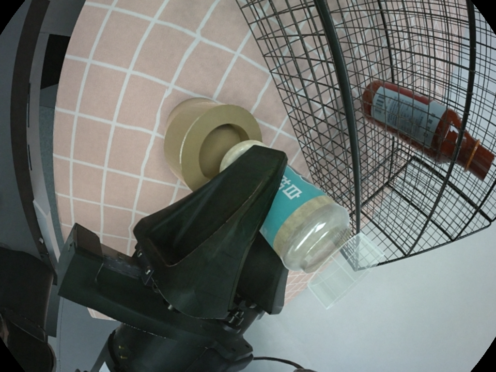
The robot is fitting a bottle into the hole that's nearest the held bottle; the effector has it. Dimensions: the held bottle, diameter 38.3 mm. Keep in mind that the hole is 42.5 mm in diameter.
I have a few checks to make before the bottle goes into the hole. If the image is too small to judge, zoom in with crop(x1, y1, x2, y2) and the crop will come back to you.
crop(110, 70, 410, 370)
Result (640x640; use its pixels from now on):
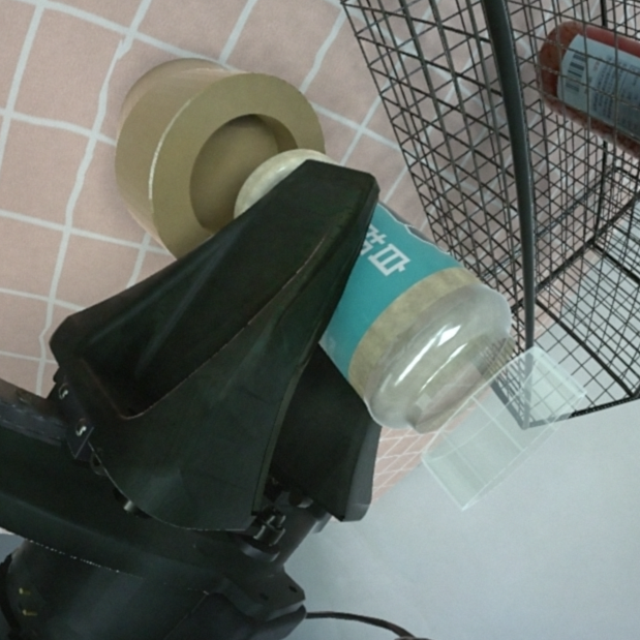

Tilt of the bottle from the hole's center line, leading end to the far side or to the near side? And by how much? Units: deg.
Far side, 5°

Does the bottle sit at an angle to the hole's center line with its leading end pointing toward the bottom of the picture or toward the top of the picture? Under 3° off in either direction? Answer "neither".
Up

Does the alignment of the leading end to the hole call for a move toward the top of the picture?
Yes

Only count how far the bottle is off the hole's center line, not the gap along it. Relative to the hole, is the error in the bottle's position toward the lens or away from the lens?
Away from the lens

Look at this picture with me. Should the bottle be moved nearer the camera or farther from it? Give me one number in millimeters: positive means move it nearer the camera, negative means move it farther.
+9.1 mm
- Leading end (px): x=287, y=202
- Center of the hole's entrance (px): x=249, y=179
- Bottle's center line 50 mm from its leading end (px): x=385, y=302
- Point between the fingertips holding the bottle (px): x=377, y=231
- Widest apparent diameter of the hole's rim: 133 px
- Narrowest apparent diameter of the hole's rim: 105 px
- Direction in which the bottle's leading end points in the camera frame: [-0.47, -0.54, 0.70]
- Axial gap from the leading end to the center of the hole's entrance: 10.9 mm
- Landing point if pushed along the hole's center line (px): x=267, y=192
